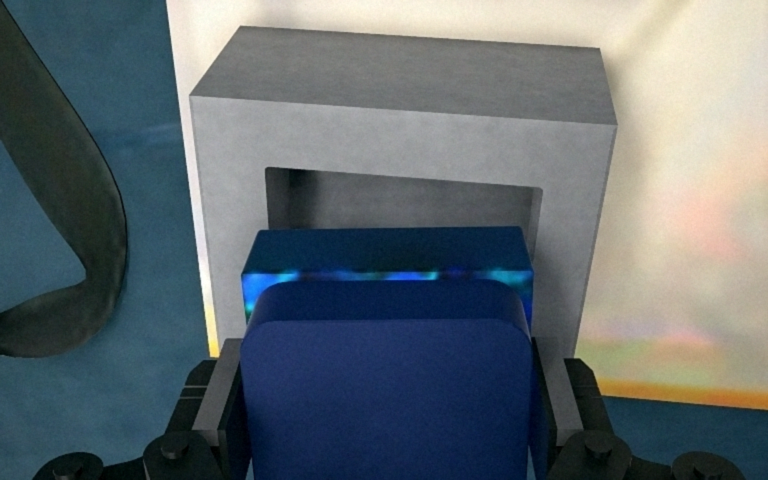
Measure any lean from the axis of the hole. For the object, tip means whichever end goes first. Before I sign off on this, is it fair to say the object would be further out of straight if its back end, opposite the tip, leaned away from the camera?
No
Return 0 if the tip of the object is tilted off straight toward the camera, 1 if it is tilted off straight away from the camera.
1
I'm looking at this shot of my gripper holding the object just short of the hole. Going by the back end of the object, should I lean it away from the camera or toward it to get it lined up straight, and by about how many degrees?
Away from the camera, 9°
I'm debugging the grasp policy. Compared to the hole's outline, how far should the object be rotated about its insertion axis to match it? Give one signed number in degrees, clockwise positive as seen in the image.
3°
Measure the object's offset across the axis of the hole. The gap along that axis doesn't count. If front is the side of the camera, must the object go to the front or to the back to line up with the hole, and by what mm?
To the front, 10.4 mm.
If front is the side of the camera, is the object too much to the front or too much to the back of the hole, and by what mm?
Too much to the back, 10.4 mm.
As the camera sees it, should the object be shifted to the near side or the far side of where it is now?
the near side
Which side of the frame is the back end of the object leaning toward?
Right
